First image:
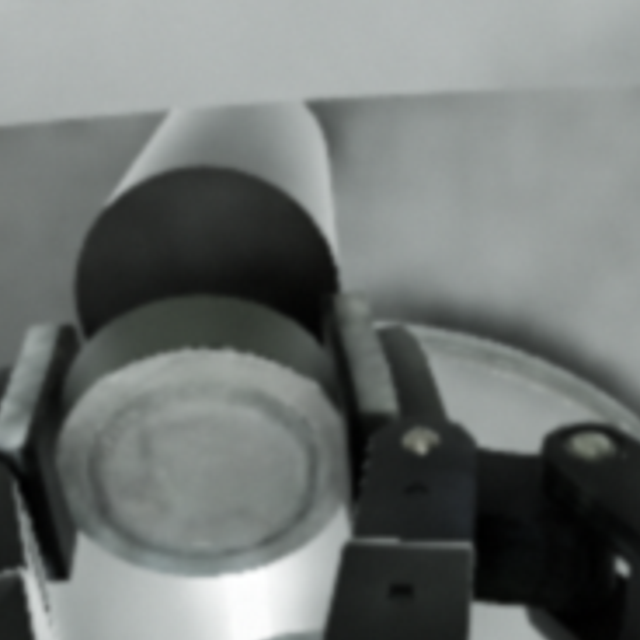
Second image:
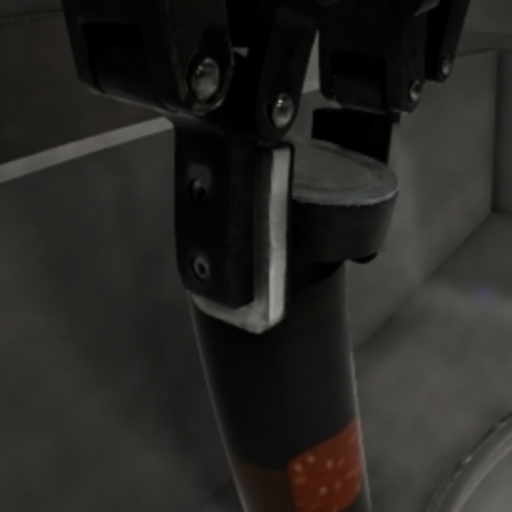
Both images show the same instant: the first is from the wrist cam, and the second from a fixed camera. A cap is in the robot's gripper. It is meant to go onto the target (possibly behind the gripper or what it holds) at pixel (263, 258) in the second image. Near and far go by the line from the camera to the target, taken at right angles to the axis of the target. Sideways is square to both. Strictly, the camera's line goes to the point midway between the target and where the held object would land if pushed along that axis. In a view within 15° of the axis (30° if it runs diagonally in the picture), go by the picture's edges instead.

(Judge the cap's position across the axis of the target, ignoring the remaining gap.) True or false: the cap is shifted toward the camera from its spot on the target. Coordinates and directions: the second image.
True
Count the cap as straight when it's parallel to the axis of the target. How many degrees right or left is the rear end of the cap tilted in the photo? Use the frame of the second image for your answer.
13° right.
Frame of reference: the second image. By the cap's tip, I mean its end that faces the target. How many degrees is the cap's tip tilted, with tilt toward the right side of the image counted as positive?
-13°
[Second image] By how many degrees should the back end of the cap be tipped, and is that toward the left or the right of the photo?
13°, toward the left.
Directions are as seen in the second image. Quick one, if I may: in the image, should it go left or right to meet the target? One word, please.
left
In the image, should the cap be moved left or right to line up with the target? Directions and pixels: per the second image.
Left
